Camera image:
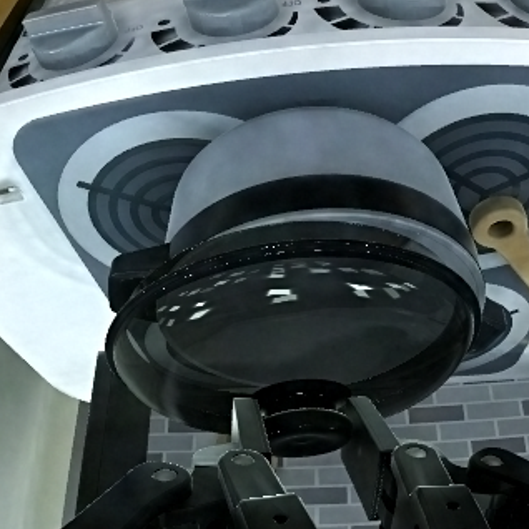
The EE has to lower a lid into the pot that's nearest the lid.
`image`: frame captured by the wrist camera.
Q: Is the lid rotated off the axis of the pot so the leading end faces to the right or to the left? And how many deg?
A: Left, 3°

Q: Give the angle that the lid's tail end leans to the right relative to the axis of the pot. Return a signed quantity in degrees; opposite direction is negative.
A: 3

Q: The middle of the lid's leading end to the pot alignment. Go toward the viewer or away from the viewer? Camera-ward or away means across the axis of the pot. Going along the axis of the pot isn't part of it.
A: Away

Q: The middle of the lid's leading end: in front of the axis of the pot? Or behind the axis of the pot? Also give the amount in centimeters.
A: In front, 2.29 cm

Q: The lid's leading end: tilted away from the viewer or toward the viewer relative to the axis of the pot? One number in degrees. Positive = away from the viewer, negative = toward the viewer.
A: -1

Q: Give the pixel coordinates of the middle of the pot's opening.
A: [322, 325]

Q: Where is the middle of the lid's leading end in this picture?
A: [292, 329]

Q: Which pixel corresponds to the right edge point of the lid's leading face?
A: [454, 313]

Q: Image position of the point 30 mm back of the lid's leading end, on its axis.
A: [300, 416]

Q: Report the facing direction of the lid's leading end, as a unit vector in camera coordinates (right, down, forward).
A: [0.01, -0.89, 0.45]

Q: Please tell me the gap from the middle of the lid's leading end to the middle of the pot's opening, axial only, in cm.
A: 1.42 cm

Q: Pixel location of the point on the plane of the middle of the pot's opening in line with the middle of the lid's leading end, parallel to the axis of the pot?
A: [291, 293]

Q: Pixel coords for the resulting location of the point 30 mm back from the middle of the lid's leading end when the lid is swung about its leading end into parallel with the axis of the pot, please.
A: [295, 416]
